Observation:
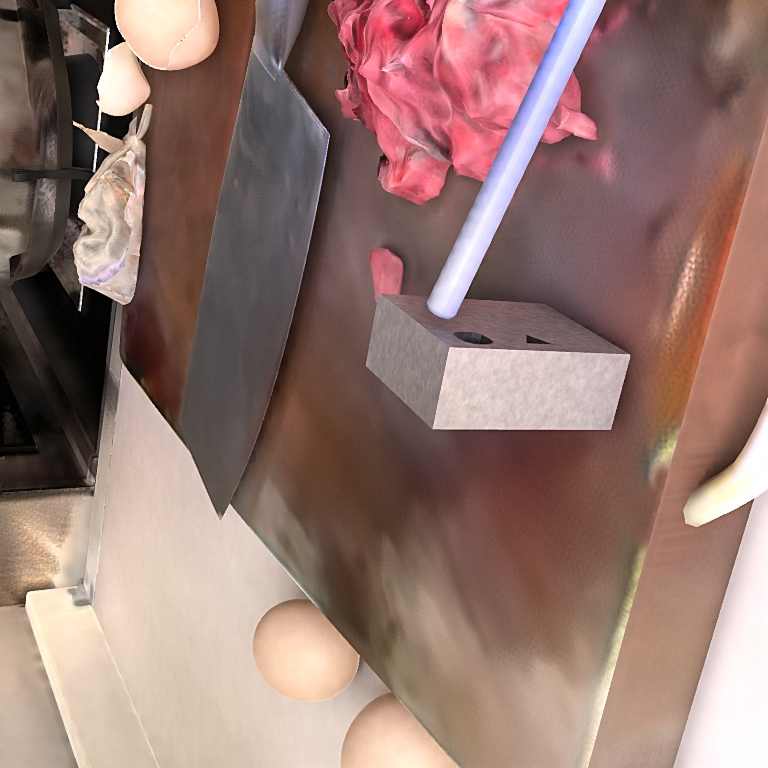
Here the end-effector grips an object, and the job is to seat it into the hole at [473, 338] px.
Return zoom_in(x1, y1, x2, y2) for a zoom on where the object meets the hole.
zoom_in(340, 220, 510, 390)
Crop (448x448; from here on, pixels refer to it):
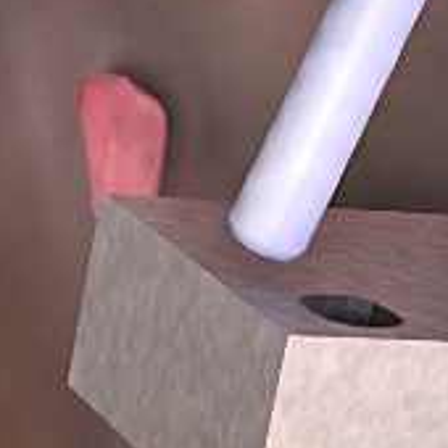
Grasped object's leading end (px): x=261, y=246
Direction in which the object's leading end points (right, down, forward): [-0.40, 0.85, 0.34]
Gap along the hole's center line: 3.0 mm
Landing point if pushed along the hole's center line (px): x=254, y=277
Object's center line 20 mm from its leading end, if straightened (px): x=304, y=30

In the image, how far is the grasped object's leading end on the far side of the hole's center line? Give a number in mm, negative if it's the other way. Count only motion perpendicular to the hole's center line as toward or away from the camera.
4.6

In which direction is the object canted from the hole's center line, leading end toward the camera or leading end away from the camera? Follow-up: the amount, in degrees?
Away, 1 deg
